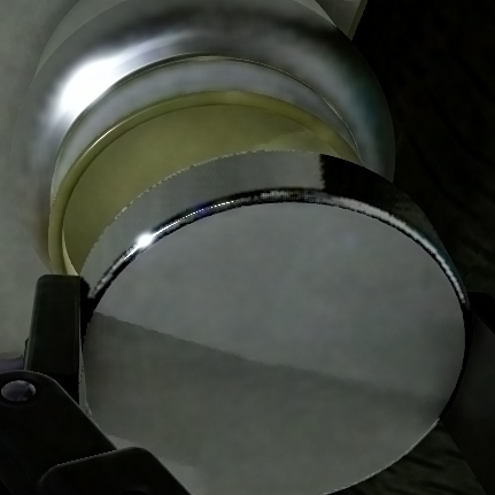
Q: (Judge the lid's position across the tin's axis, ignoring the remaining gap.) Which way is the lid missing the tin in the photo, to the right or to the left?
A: It's missing it to the right.

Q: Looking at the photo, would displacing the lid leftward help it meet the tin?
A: Yes

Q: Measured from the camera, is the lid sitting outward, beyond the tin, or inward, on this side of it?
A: Outward
